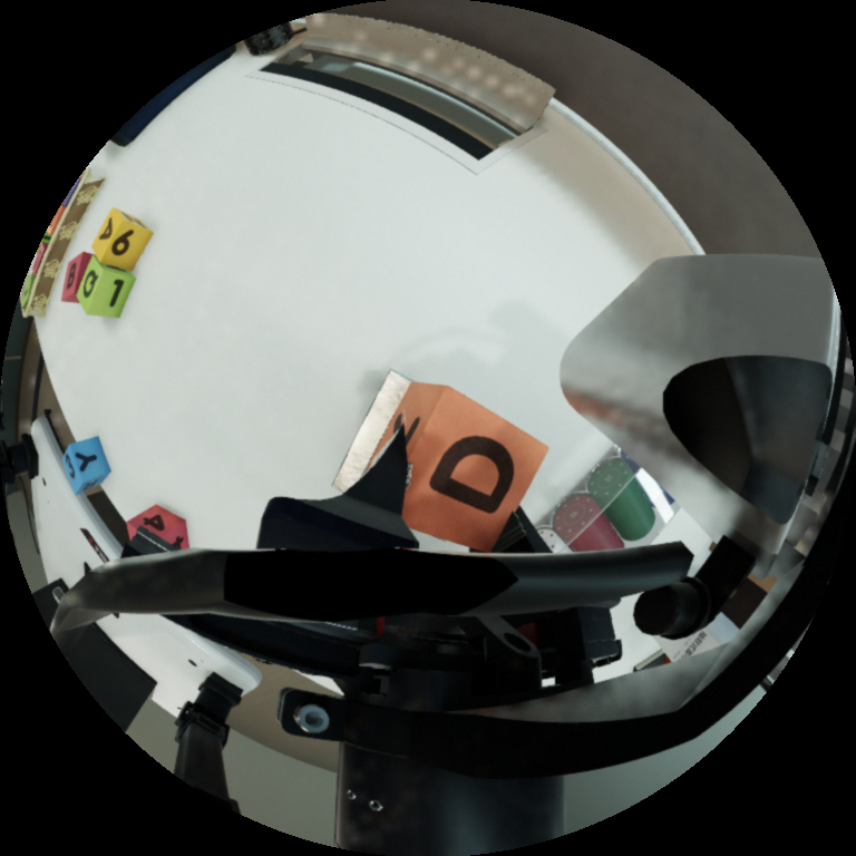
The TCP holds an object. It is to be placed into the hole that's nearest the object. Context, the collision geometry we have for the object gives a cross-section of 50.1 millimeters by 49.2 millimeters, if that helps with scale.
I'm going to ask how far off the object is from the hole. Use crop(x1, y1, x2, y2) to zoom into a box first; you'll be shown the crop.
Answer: crop(270, 300, 580, 610)
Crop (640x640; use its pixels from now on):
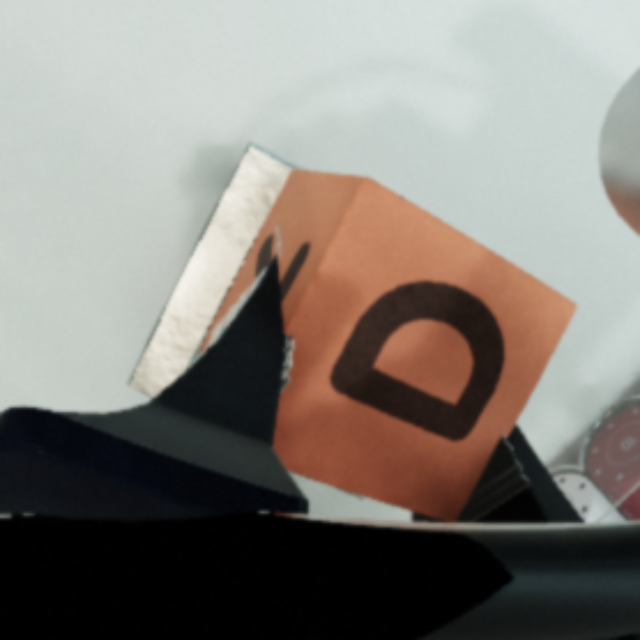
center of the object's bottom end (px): x=333, y=304
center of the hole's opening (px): x=301, y=343
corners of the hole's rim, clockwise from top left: x=263, y=221, x=424, y=308, x=337, y=450, x=183, y=374
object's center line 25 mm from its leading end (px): x=367, y=333
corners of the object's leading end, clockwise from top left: x=292, y=167, x=456, y=260, x=369, y=423, x=197, y=352
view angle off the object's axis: 22°
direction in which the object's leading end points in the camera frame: [-0.28, -0.17, 0.94]
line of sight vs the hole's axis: 18°
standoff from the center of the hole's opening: 23 mm
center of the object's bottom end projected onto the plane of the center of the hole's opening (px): x=330, y=285
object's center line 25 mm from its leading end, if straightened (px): x=338, y=334

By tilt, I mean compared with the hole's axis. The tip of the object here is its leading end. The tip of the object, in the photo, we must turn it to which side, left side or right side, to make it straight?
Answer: right

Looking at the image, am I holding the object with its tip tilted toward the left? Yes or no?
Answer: Yes

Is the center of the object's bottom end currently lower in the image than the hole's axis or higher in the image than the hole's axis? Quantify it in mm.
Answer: higher, 17 mm

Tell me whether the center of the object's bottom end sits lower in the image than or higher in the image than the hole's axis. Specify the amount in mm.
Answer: higher, 17 mm

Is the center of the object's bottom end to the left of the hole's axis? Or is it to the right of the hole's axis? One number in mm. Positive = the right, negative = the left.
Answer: 8
